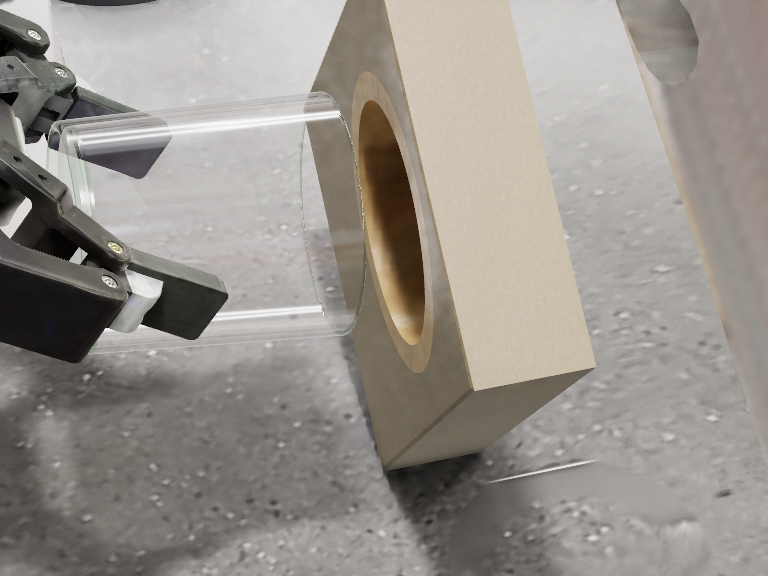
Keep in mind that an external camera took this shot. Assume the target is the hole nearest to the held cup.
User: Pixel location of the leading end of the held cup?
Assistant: (334, 213)
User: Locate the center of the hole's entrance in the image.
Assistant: (390, 223)
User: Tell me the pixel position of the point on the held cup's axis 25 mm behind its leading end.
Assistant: (261, 220)
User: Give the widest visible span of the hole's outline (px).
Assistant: 248
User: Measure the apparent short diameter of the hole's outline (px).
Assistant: 51
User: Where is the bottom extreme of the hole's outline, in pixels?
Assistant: (412, 345)
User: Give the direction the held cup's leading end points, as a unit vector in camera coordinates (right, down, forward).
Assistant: [0.96, -0.10, 0.27]
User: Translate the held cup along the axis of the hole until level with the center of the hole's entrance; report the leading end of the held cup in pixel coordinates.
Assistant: (386, 204)
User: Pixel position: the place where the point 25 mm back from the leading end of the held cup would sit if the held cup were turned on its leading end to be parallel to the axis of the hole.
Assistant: (261, 226)
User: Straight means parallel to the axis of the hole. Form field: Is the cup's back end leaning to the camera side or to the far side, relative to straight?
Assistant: The back end leans 4° to the camera side.
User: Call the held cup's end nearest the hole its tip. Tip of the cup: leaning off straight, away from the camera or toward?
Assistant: Away
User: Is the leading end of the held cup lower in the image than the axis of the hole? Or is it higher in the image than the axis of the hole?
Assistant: higher
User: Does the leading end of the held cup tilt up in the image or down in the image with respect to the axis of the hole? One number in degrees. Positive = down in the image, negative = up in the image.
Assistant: 4
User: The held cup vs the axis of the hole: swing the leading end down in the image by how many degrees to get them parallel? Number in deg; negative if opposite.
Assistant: -4
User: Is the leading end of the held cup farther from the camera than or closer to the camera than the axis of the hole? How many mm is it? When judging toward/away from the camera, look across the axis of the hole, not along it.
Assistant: 0.2 mm farther
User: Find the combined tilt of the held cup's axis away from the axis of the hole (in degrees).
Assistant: 6
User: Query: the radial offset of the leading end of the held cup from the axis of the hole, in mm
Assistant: 6.5
